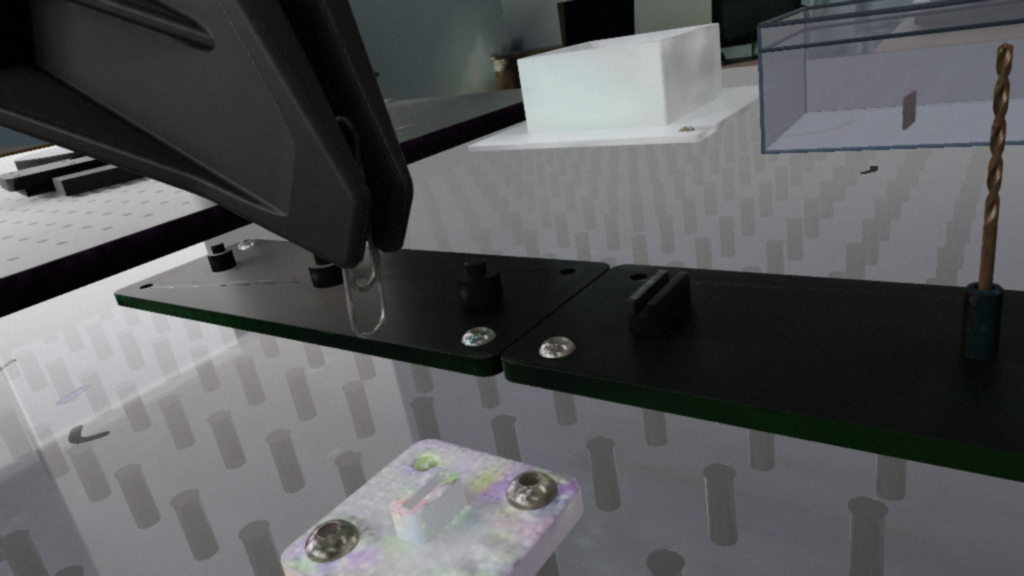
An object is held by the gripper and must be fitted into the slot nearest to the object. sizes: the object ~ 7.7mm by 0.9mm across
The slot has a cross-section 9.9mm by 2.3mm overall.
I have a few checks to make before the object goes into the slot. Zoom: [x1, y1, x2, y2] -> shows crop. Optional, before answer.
[160, 220, 500, 560]
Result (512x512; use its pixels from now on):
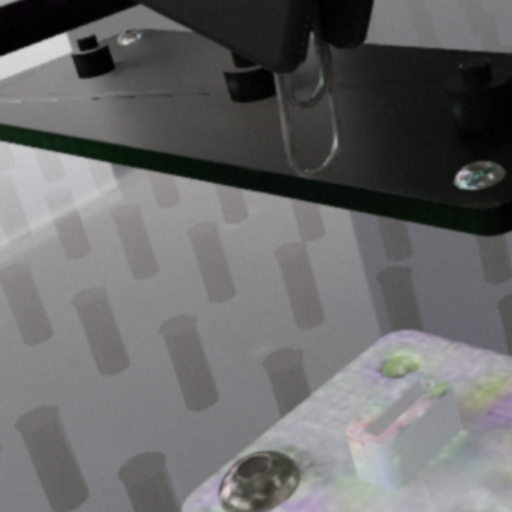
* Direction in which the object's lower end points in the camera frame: [0.07, 0.94, 0.33]
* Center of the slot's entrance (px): (399, 406)
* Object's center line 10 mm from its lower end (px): (306, 88)

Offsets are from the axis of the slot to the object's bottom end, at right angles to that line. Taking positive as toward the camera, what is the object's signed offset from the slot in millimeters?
-3 mm

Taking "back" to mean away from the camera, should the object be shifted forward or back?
forward
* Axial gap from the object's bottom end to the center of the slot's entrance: 29 mm
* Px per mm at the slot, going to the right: 8.9

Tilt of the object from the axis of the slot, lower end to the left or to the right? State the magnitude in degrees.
6° left

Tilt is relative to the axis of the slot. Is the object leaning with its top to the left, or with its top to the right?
Top to the right

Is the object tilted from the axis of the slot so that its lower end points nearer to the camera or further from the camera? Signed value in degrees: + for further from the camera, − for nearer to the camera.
0
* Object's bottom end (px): (319, 176)
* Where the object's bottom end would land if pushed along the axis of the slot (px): (376, 396)
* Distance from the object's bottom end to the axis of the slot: 4 mm
